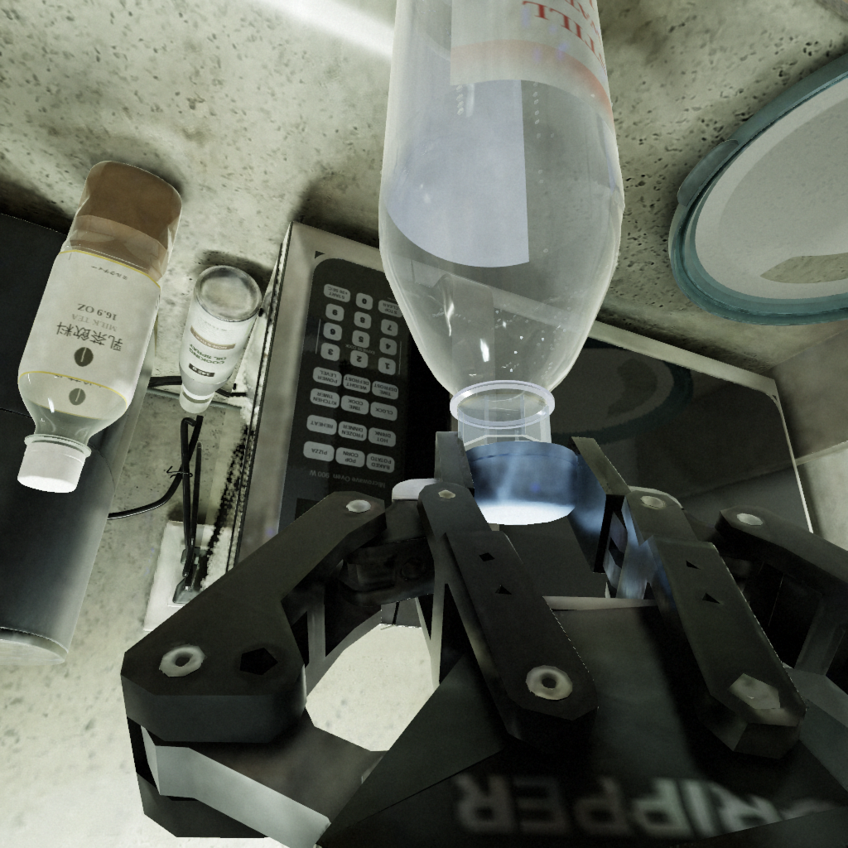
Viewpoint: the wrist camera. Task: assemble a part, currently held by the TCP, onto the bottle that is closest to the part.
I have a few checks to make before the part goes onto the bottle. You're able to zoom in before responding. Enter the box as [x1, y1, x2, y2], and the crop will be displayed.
[380, 360, 600, 580]
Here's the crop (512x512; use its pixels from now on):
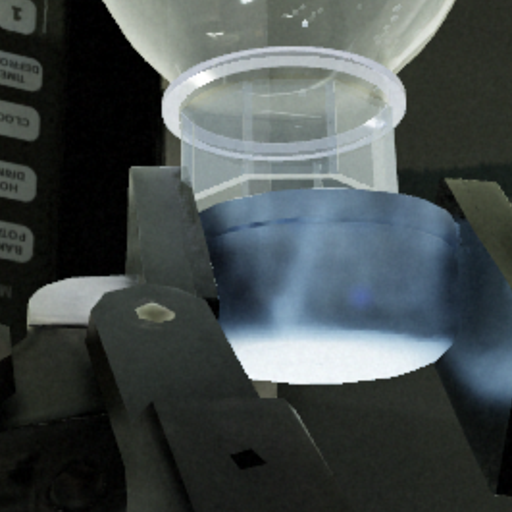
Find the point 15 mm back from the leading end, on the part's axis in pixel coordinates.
[319, 352]
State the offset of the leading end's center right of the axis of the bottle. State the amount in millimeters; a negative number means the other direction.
+3.3
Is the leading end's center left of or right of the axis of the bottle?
right
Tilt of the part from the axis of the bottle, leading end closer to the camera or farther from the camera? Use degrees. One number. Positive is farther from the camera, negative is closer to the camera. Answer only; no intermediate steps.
-3.5
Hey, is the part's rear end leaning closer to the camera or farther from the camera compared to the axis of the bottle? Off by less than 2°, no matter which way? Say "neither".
farther
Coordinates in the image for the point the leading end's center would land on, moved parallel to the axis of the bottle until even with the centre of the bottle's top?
[315, 216]
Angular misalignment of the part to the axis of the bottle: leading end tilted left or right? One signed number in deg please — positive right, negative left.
-0.2
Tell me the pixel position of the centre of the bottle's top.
[287, 216]
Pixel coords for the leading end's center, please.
[315, 229]
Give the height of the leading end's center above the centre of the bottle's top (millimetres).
1.6 mm
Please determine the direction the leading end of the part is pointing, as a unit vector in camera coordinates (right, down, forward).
[0.02, -0.93, 0.36]
